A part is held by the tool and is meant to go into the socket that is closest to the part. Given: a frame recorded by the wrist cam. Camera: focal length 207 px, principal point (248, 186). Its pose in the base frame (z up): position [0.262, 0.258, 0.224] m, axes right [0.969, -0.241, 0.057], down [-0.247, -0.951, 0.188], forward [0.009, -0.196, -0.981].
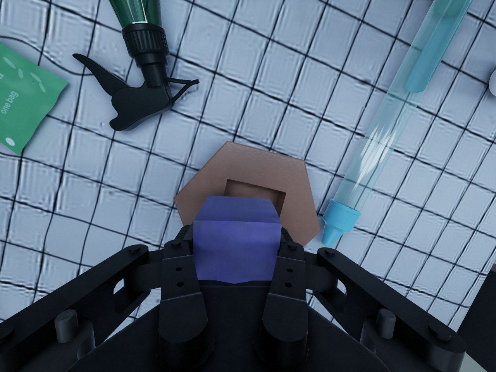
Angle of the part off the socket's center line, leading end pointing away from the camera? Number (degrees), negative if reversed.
-2
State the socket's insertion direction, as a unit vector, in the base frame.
[0.00, 0.00, -1.00]
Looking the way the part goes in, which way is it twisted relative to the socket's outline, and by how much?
Counterclockwise, 10°
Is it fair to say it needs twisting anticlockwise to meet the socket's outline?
No
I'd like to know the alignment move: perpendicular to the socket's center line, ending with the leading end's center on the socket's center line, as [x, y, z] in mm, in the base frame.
[11.5, -0.4, 0.0]
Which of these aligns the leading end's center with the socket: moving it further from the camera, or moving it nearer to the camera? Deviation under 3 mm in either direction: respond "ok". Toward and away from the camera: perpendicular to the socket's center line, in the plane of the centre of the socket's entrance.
ok
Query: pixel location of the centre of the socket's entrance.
(249, 215)
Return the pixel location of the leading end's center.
(237, 227)
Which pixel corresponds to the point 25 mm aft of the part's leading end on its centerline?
(237, 242)
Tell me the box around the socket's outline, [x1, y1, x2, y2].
[213, 178, 286, 249]
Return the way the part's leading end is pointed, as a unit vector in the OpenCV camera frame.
[-0.06, -0.22, 0.97]
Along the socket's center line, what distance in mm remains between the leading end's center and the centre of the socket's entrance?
Hard to tell from this far: roughly 15 to 35 mm. A closer look would settle it.
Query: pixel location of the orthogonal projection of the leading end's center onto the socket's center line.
(251, 224)
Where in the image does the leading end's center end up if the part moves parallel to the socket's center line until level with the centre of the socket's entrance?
(237, 218)
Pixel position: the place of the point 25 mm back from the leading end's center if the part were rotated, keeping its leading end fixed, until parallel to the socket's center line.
(237, 241)
